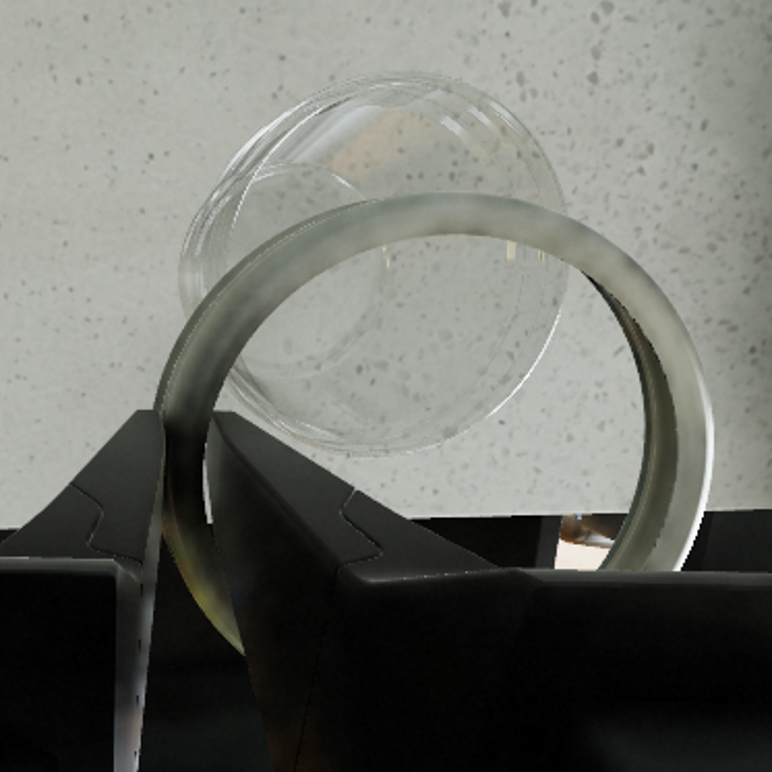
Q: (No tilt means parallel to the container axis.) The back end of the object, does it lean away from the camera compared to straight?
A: No
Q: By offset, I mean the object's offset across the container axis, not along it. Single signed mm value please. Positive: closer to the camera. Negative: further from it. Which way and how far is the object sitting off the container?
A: 7.5
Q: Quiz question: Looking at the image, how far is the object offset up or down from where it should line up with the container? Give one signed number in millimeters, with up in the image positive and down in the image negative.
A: -33.9 mm
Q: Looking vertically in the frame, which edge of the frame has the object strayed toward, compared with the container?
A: The bottom edge
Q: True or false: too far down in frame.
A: True
